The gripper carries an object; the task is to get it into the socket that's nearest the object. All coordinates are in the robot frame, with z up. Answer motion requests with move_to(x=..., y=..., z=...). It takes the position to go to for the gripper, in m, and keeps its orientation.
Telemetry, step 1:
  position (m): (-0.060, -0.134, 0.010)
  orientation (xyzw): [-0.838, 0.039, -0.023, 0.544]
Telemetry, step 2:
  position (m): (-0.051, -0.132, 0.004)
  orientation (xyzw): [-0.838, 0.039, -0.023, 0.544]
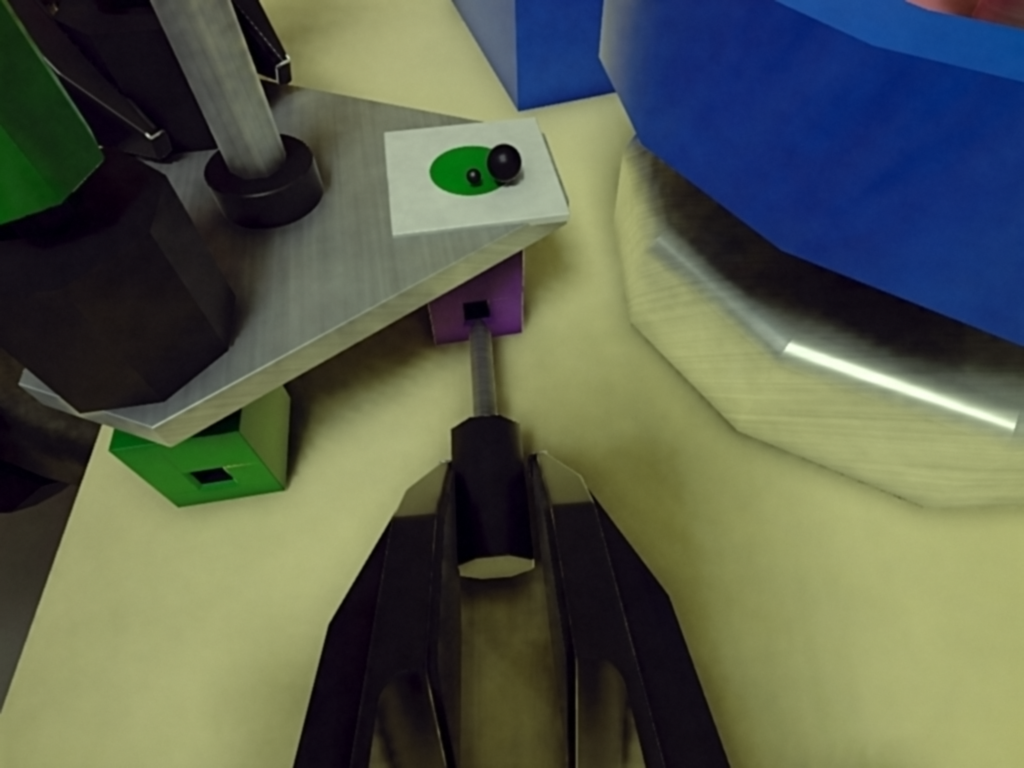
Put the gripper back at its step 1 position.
move_to(x=-0.060, y=-0.134, z=0.010)
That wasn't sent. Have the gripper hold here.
move_to(x=-0.051, y=-0.132, z=0.004)
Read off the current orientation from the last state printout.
[-0.838, 0.039, -0.023, 0.544]
